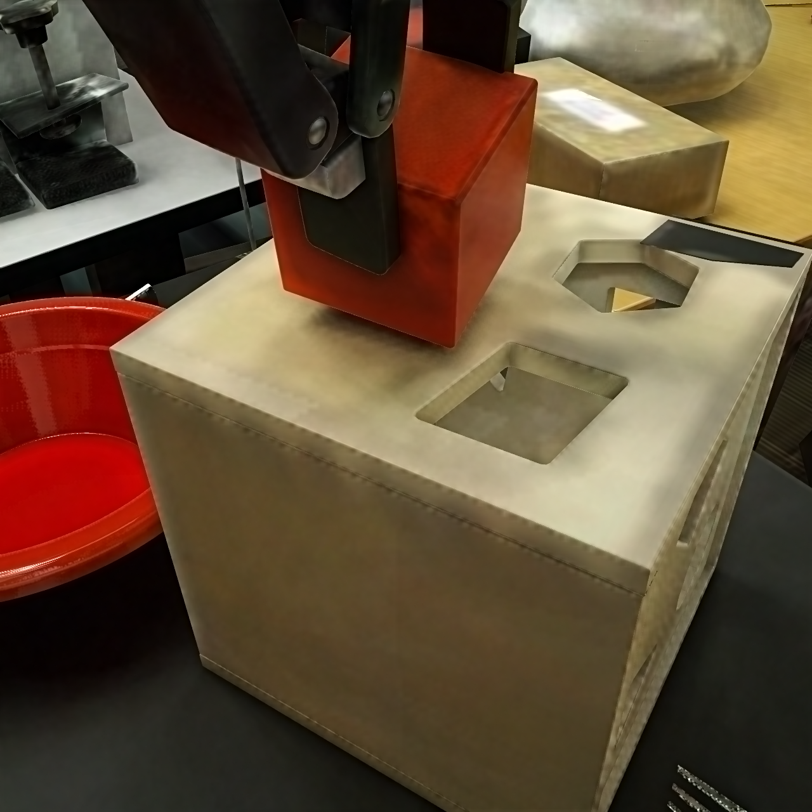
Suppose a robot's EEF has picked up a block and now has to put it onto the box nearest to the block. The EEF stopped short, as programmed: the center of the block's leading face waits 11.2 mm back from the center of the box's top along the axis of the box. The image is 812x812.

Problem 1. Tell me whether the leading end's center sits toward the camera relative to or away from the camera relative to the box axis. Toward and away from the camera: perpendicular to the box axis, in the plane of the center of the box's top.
toward
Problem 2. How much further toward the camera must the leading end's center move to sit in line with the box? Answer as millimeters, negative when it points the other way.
-1.6
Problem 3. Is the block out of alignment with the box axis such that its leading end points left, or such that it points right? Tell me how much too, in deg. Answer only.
left, 1°
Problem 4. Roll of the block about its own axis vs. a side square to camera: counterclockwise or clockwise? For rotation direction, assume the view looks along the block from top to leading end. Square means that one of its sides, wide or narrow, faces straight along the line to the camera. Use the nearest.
clockwise
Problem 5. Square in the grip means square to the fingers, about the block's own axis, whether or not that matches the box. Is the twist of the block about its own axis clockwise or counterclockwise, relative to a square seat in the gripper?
counterclockwise
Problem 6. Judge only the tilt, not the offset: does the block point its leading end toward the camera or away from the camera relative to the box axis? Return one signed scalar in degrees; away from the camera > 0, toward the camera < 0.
15
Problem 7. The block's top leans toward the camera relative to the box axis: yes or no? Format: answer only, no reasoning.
yes
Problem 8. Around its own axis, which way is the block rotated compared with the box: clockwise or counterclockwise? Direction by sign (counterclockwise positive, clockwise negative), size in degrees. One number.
6
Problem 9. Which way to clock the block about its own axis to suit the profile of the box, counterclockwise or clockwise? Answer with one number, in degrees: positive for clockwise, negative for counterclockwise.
6
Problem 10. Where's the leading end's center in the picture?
(404, 260)
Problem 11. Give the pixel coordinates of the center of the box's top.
(484, 294)
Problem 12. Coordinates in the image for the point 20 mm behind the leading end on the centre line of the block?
(403, 201)
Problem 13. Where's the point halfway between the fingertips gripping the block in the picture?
(408, 192)
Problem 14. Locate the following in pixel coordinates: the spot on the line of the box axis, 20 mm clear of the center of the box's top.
(487, 227)
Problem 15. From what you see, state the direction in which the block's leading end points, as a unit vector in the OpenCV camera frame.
[0.02, 0.58, 0.81]
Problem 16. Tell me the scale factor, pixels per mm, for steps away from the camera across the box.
2.0
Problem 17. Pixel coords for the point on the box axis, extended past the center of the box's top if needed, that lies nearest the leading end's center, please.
(486, 257)
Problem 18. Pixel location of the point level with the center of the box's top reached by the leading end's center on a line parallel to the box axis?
(405, 297)
